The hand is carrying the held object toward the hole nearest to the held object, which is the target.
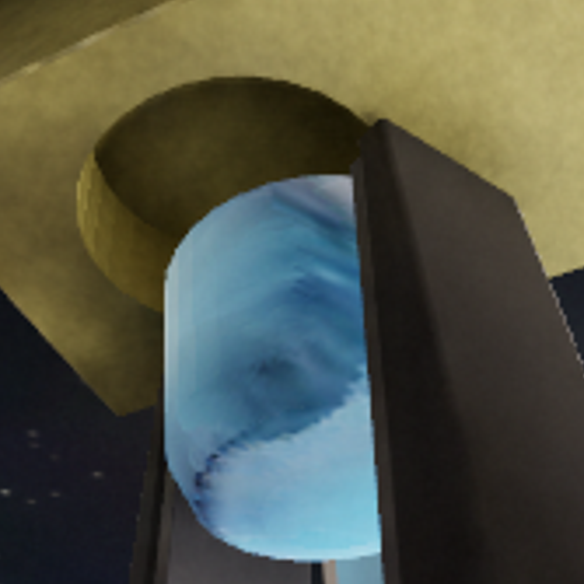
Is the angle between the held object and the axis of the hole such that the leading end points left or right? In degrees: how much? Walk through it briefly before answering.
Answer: Leading end at [314, 292]
30 mm back along its center line: [342, 490]
If it were straight, that would be at [336, 487]
The difference has a component of 5.7 px right
At about 9.21 px/mm, that's 5.7 / 9.21 = 0.6 mm
Its tail end leans asin(0.6 / 30) = 1° that way, so its leading end points left
So: Left, 1°
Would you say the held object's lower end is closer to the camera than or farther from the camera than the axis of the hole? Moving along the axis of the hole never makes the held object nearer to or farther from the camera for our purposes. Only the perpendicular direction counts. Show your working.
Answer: Leading end at [314, 292], hole at [238, 215]
Gap along the axis ≈ 4.0 mm
Pushed straight in, it lands at [311, 270]
Its miss has a component of 60.8 px farther from the camera
Scale that way ≈ 5.77 px/mm
Offset = 60.8 / 5.77 = 10.5 mm
So: Farther
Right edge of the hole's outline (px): [400, 203]
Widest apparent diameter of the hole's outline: 322 px
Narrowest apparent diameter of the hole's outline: 249 px
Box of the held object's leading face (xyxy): [164, 175, 459, 384]
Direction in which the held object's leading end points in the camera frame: [-0.10, -0.72, 0.68]
